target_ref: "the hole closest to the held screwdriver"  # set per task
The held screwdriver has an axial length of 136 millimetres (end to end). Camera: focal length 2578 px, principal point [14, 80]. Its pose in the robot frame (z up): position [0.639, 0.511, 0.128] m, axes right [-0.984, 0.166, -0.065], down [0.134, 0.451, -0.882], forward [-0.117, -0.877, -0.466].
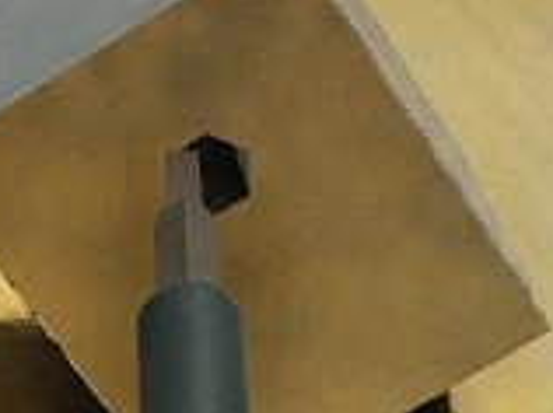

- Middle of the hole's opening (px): [208, 176]
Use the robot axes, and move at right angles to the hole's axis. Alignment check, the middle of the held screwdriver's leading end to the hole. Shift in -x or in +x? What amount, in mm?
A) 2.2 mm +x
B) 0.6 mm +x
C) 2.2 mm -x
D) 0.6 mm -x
C
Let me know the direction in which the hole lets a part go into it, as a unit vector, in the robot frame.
[-0.08, -1.00, 0.00]
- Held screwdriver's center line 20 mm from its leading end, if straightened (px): [226, 301]
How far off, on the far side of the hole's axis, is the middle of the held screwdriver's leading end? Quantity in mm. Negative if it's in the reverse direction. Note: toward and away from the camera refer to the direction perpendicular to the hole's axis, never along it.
-3.8
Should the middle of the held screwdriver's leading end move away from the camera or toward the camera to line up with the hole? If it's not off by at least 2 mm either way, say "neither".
Away
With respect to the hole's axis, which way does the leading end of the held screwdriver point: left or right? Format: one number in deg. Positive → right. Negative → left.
9
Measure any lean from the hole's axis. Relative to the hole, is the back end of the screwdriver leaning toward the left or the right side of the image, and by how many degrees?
Toward the left side, 9 degrees
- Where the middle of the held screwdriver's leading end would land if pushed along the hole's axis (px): [177, 138]
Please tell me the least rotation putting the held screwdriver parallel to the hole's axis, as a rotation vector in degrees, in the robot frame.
[9, -1, 7]
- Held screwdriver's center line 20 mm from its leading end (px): [190, 342]
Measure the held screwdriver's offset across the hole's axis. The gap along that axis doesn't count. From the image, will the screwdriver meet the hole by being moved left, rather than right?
No
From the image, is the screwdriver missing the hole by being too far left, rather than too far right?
Yes
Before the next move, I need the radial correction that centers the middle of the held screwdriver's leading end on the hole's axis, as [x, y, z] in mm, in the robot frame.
[-2.2, 0.2, -3.4]
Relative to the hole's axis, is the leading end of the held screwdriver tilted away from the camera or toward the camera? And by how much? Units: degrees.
Toward, 7°
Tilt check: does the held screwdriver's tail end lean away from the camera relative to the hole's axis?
Yes
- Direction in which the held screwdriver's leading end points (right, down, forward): [0.02, -0.60, 0.80]
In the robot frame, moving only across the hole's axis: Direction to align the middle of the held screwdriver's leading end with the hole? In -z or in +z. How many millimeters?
-z, 3.4 mm
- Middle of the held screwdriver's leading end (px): [181, 153]
